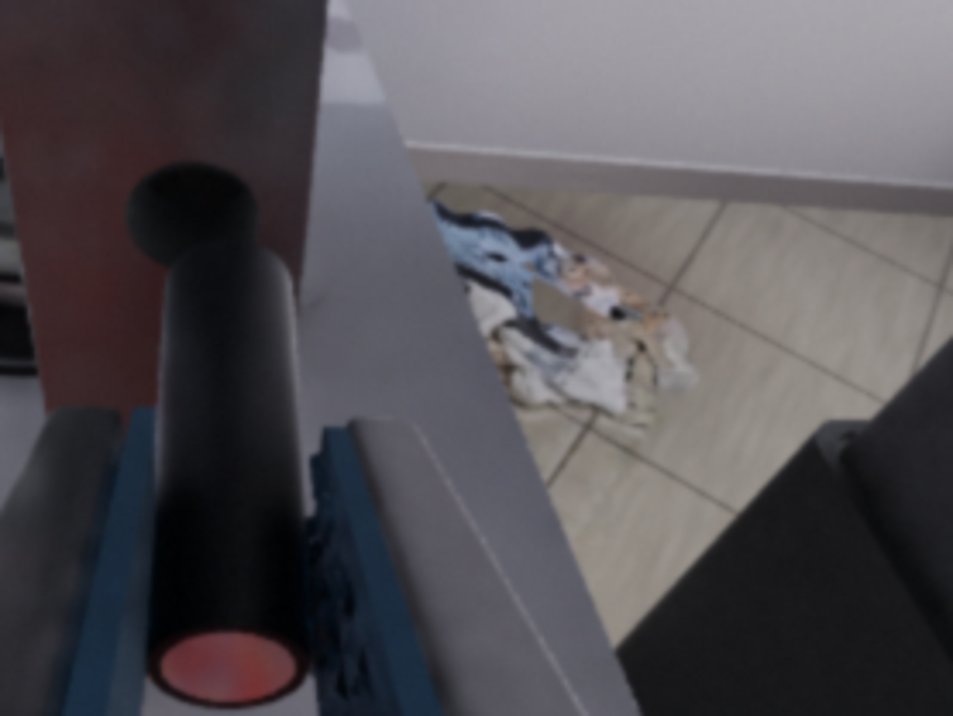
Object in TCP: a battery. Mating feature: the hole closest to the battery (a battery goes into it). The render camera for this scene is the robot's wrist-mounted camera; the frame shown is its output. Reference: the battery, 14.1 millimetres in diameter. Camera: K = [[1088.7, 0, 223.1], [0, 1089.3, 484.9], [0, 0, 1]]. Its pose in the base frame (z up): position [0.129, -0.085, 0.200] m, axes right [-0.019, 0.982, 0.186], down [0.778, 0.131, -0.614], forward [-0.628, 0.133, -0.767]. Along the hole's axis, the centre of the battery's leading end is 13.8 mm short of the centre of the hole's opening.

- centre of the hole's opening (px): [192, 219]
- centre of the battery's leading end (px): [228, 279]
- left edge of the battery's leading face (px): [168, 276]
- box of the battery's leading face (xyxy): [168, 229, 288, 324]
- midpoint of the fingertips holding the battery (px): [229, 517]
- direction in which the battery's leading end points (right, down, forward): [0.00, -0.76, 0.65]
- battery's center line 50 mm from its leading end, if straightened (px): [218, 673]
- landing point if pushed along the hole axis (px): [230, 203]
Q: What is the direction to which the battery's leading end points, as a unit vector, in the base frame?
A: [-1.00, -0.01, -0.03]
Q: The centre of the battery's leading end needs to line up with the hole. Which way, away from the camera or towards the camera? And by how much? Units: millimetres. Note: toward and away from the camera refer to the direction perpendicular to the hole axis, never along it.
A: away, 2.6 mm
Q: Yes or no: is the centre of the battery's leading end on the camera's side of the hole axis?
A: yes
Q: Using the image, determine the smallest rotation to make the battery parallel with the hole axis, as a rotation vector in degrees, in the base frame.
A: [0, 2, -1]
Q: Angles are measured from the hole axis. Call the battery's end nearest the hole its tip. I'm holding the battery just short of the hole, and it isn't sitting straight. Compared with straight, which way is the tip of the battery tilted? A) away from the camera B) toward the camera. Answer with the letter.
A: A
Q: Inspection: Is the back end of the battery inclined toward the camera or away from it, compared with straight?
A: The back end is inclined 2° toward the camera.
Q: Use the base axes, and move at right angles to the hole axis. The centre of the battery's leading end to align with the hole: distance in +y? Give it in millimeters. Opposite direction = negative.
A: -4.1
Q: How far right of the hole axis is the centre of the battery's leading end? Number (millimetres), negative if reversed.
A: 4.5
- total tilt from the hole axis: 2°
